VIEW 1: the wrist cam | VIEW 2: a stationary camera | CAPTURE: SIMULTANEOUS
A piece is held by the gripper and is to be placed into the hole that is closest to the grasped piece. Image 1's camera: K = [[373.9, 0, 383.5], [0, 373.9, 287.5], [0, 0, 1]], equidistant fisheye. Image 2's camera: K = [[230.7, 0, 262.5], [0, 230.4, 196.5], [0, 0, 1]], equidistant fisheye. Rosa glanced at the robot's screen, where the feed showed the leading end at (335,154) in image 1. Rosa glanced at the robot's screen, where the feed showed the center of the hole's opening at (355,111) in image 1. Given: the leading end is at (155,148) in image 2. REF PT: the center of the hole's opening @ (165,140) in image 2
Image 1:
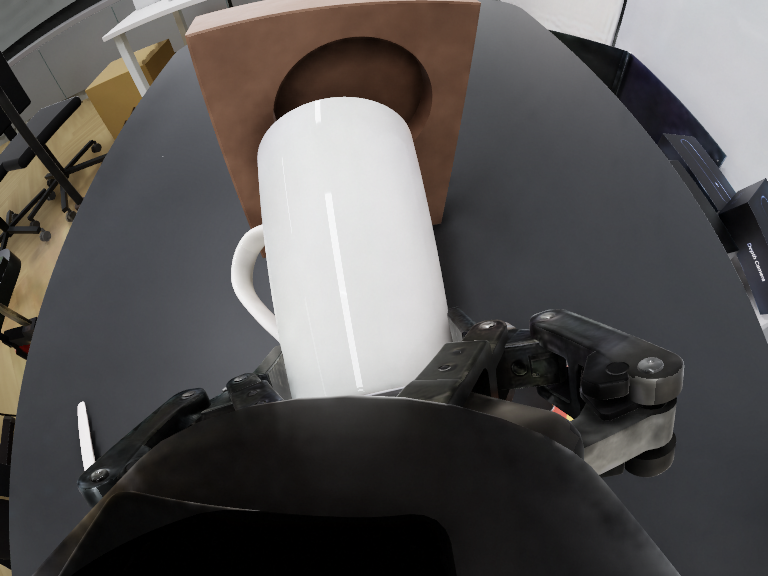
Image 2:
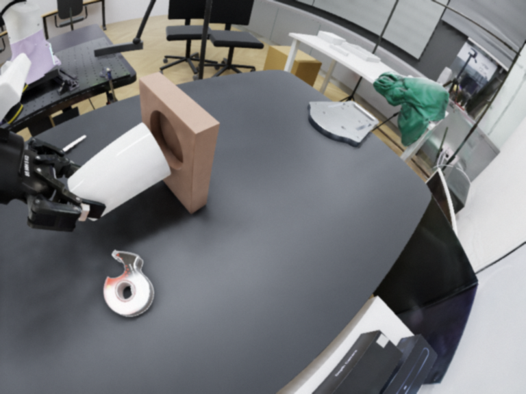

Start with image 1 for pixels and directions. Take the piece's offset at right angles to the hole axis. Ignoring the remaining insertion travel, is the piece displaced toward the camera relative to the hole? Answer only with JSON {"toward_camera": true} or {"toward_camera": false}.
{"toward_camera": false}
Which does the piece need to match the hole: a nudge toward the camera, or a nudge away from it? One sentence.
It needs a nudge toward the camera.
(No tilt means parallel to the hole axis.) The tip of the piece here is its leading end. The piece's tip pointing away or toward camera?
toward
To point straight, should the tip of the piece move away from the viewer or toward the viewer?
away
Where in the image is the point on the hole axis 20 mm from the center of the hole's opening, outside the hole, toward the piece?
(363,131)
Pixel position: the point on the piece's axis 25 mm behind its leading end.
(341,190)
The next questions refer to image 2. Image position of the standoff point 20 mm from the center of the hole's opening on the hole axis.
(152,147)
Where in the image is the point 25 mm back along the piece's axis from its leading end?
(140,158)
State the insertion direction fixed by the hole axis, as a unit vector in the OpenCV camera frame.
[0.66, -0.51, 0.56]
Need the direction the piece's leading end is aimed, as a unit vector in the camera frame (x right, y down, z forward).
[0.74, -0.55, 0.39]
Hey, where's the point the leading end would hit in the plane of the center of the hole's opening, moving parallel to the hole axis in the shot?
(160,146)
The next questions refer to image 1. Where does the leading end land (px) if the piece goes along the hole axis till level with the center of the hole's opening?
(333,146)
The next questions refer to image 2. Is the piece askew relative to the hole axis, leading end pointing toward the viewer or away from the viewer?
Toward
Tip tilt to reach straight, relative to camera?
10° away from the camera.
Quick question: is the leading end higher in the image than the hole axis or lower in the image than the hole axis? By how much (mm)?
4.1 mm lower
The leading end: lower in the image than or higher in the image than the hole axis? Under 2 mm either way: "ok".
Lower
